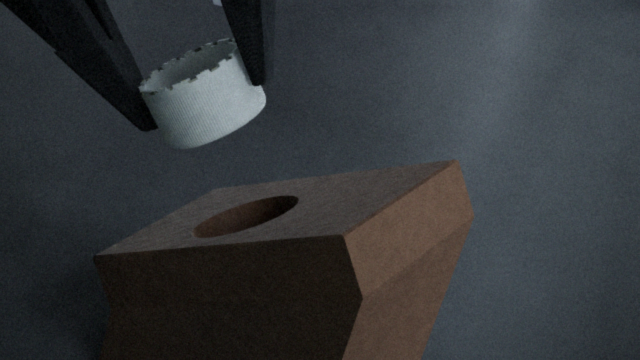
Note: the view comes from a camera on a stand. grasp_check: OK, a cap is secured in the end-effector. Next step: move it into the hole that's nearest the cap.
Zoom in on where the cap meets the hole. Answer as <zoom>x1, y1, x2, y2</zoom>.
<zoom>110, 20, 370, 280</zoom>
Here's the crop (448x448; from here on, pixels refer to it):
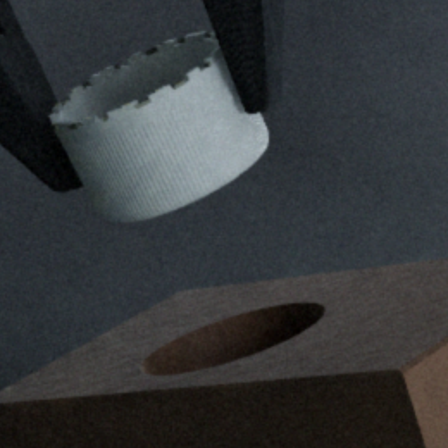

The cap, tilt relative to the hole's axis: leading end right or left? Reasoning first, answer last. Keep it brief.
Leading end at (186, 178)
10 mm back along its center line: (159, 123)
If it were straight, that would be at (166, 118)
The difference has a component of 8.4 px left
At about 6.4 px/mm, that's 8.4 / 6.4 = 1.3 mm
Its tail end leans asin(1.3 / 10) = 7° that way, so its leading end points right
Final answer: Right

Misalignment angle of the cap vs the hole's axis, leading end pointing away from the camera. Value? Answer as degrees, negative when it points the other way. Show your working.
If it were straight, the cap would be seen about 81° from end-on
It's seen about 74° from end-on
Its tail end leans 81 - 74 = 7° toward the camera, so its leading end points away from the camera
Final answer: 7

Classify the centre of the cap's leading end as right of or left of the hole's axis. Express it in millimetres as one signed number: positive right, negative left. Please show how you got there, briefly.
Leading end at (186, 178), hole at (232, 338)
Gap along the axis ≈ 27.2 mm
Pushed straight in, it lands at (238, 338)
Its miss has a component of 5.5 px right
Scale that way ≈ 6.24 px/mm
Offset = 5.5 / 6.24 = 0.9 mm
Final answer: 0.9

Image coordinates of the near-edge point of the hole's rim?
(239, 359)

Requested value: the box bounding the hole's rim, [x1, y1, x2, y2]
[141, 302, 325, 375]

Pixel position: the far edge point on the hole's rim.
(226, 318)

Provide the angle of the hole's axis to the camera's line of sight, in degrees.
77

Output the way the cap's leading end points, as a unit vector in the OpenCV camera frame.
[0.40, 0.85, 0.34]

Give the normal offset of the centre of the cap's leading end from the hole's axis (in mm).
1.9

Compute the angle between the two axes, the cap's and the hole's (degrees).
10
